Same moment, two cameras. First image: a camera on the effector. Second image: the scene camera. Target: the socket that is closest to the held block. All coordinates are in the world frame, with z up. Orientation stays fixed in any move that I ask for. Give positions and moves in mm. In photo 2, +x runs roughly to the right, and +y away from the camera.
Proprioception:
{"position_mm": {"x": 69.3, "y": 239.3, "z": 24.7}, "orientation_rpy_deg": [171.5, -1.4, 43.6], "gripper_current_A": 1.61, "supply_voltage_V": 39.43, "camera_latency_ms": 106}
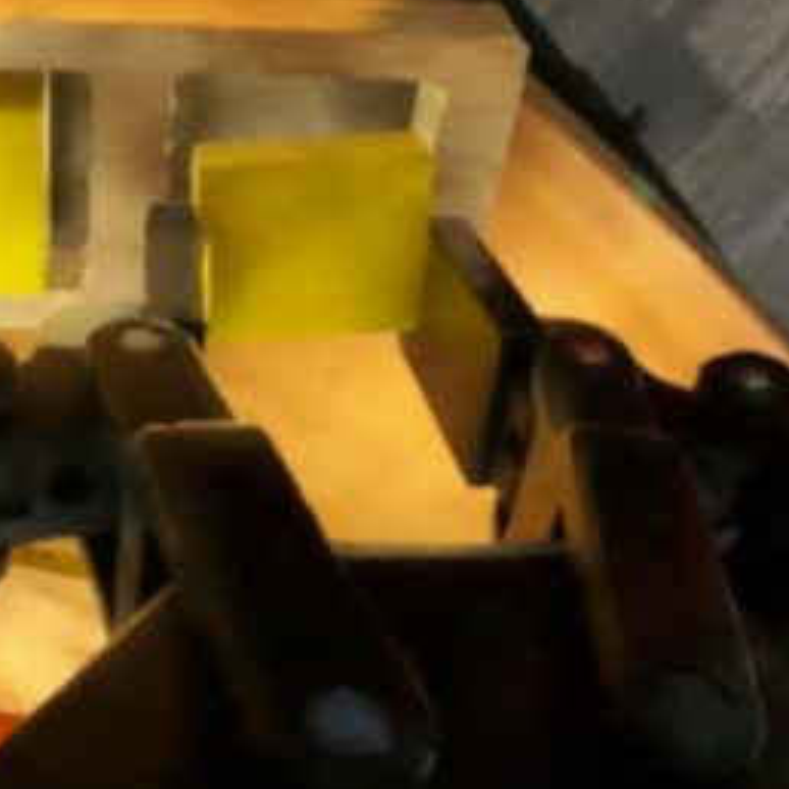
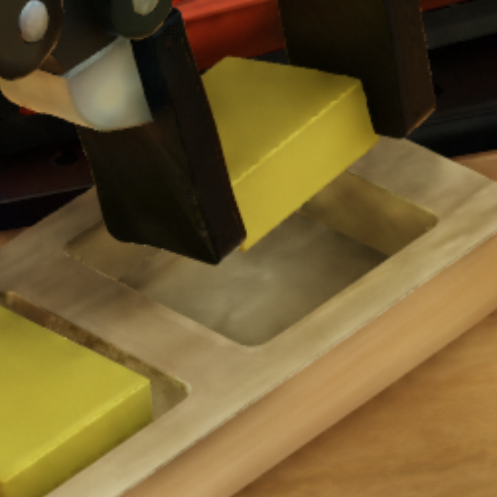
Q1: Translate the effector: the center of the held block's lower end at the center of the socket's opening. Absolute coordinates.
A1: {"x": 69.7, "y": 239.4, "z": 15.9}
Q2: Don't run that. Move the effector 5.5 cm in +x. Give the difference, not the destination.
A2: {"x": 55.0, "y": 0.0, "z": 0.0}
